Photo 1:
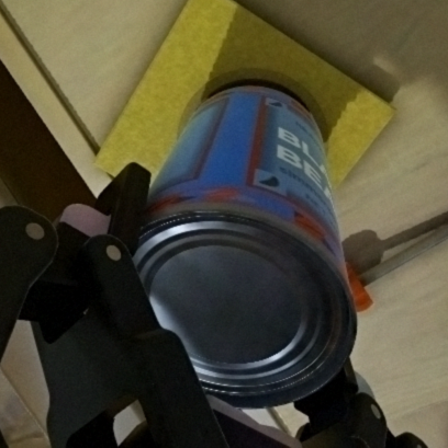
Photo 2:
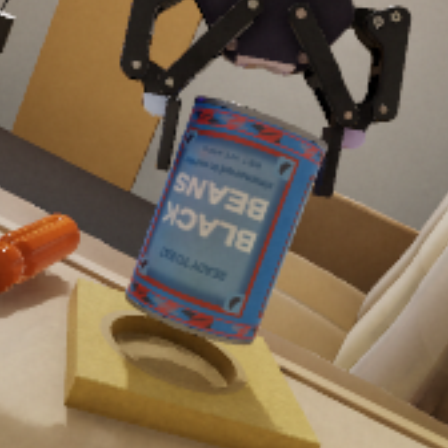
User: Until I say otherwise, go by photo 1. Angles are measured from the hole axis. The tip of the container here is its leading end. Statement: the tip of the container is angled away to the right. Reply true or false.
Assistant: true
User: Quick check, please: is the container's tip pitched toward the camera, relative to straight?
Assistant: Yes
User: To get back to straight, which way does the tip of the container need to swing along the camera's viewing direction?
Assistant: Away from the camera
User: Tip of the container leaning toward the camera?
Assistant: Yes
